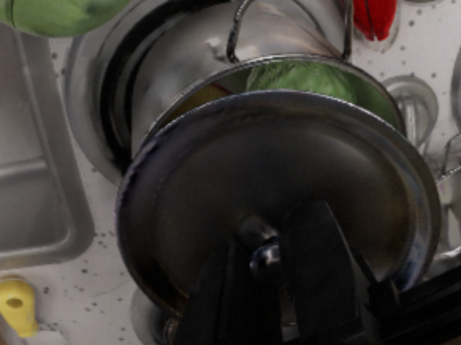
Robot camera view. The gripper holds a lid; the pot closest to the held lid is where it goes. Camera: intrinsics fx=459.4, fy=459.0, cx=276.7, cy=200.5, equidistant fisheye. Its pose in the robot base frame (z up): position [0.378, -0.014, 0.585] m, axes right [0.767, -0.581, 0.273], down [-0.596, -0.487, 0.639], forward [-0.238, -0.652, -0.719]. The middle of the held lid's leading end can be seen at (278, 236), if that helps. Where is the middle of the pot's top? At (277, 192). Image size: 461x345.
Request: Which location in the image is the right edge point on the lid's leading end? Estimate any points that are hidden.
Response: (415, 199)

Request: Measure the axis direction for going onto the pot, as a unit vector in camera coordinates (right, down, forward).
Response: [-0.27, -0.64, 0.72]

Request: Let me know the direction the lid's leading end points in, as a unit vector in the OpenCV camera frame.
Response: [0.00, -0.57, 0.82]

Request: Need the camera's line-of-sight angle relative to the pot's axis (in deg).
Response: 43°

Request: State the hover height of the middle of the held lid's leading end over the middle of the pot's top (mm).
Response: 13.9 mm

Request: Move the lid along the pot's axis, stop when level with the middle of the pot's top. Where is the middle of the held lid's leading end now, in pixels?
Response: (266, 206)

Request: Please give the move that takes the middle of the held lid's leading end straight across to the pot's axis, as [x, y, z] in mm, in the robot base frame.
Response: [6.1, 1.9, 0.0]

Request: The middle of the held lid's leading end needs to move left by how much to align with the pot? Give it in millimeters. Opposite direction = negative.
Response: -5.0

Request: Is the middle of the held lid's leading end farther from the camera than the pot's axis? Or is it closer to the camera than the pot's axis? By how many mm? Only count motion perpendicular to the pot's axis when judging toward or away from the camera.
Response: farther, 3.9 mm

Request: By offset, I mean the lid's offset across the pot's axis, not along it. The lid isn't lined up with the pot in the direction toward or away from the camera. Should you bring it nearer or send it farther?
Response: Nearer

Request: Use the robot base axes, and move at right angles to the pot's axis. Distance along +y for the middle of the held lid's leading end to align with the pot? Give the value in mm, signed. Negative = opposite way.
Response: 1.9

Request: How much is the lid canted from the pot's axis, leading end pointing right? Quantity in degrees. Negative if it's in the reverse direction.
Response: 13

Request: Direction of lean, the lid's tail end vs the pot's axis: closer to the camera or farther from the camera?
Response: closer

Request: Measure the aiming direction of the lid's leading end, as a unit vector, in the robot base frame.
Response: [0.14, -0.25, -0.96]

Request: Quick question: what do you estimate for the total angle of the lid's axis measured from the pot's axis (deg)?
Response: 17°
